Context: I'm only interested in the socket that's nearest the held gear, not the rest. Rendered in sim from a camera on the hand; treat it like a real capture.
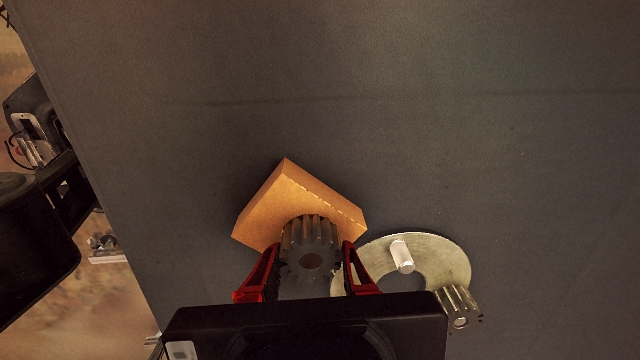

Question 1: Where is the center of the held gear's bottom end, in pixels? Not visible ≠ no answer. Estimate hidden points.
(310, 236)
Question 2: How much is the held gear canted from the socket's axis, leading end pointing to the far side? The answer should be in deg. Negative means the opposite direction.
-1
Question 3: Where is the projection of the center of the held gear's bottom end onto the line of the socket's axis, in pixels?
(309, 239)
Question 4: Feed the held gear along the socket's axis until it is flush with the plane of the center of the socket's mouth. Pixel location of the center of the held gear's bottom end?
(310, 234)
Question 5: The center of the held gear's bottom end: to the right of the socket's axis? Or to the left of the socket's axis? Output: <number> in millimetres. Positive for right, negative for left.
0.8
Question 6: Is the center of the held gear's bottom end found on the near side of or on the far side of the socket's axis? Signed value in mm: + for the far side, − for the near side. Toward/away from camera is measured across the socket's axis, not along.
-3.1
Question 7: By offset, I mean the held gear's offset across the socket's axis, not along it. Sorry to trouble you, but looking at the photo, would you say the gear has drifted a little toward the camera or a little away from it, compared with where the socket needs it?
toward
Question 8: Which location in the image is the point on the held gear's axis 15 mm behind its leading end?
(310, 250)
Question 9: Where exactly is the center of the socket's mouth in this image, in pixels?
(309, 237)
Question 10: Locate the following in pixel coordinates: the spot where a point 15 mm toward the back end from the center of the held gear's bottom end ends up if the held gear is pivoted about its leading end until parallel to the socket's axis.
(310, 250)
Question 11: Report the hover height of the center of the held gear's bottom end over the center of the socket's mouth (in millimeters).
2.1 mm
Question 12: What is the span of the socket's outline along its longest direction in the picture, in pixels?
57 px
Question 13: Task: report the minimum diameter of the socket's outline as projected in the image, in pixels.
44 px
